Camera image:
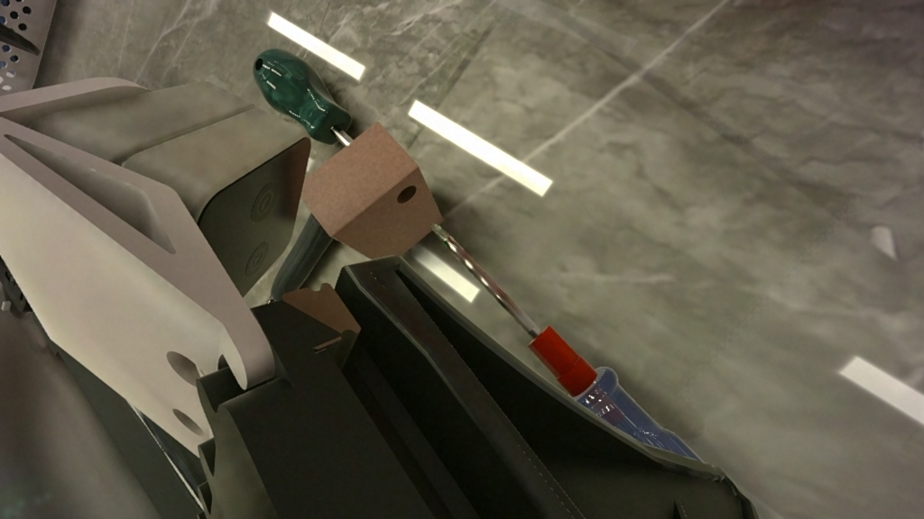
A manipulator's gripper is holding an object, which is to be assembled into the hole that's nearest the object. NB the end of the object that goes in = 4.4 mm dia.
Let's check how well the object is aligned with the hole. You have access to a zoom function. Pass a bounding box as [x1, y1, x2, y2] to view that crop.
[360, 140, 500, 280]
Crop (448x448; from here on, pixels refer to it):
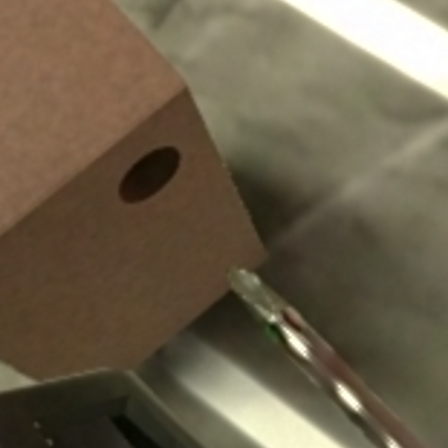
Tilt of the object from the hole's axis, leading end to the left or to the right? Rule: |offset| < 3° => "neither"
neither
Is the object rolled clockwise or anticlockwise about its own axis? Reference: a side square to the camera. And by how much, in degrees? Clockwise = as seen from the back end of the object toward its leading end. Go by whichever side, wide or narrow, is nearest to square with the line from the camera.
Hard to tell from this view: probably between 38° clockwise and 1° anticlockwise. A closer look or another angle would help.
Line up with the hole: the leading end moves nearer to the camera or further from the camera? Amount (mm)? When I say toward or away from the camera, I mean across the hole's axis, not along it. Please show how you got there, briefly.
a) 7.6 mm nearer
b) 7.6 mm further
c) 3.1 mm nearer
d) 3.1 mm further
Leading end at [229, 268], hole at [150, 175]
Gap along the axis ≈ 15.6 mm
Pushed straight in, it lands at [156, 185]
Its miss has a component of 11.6 px further from the camera
Scale that way ≈ 3.72 px/mm
Offset = 11.6 / 3.72 = 3.1 mm
=> c
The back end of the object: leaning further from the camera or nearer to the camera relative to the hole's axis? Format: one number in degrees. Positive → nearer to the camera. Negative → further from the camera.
2
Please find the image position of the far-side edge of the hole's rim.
[162, 189]
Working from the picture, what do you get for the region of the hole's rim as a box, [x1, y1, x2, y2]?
[118, 146, 180, 203]
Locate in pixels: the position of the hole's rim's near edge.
[137, 160]
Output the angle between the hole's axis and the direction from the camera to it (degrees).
62
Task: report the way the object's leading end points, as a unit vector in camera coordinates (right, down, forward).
[-0.66, -0.70, 0.27]
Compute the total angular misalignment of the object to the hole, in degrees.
3
